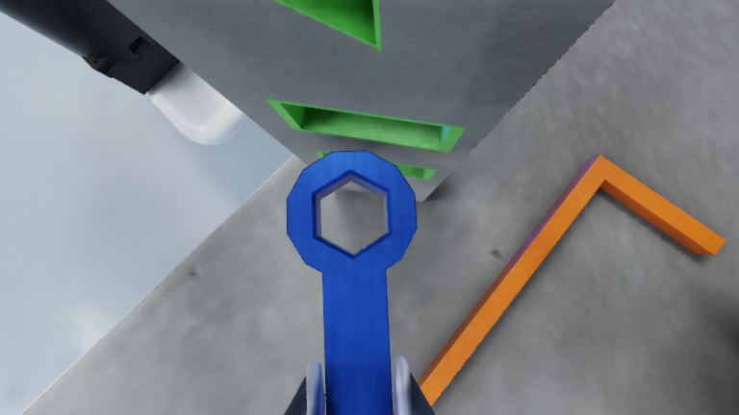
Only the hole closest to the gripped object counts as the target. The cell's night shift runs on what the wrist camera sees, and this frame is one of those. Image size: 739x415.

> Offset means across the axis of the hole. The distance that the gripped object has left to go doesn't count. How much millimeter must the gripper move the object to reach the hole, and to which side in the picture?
2 mm to the right
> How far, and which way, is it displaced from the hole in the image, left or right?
2 mm left
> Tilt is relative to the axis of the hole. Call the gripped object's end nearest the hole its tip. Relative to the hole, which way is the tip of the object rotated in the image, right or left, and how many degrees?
Left, 13 degrees
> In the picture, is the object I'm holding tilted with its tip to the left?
Yes
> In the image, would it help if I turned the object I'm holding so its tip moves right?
Yes
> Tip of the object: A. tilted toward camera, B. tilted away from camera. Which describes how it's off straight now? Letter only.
B
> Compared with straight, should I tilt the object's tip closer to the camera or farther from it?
Closer to the camera.
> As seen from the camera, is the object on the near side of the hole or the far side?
far
